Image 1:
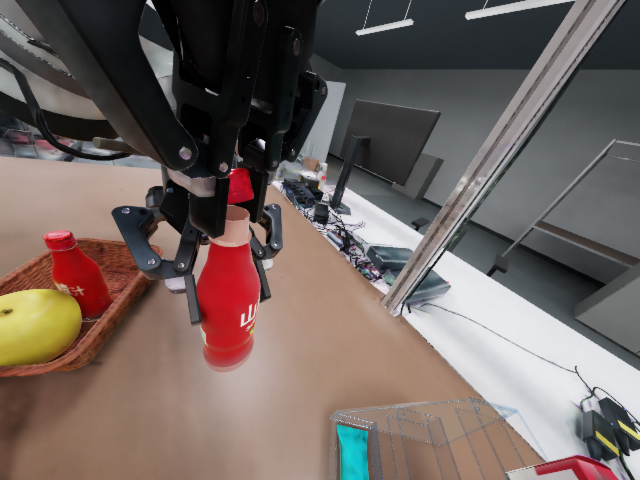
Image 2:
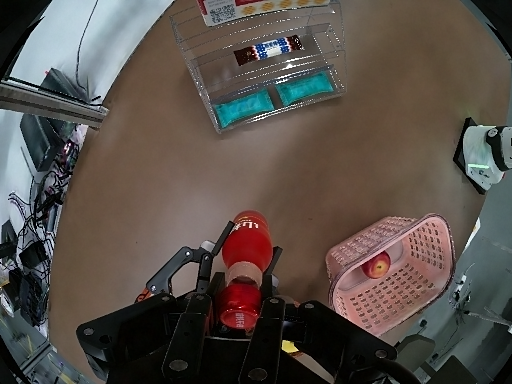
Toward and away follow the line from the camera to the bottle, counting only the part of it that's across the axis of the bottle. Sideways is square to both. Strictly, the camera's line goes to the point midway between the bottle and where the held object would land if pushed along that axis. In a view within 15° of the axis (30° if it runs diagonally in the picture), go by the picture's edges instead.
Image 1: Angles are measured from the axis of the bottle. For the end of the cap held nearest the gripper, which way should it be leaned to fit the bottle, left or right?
right
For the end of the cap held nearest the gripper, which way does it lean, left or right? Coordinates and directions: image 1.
left
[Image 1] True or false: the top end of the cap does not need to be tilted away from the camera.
True
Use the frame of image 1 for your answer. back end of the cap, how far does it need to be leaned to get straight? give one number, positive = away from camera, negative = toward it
-15°
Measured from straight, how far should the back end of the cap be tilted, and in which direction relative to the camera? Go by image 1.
15°, toward the camera
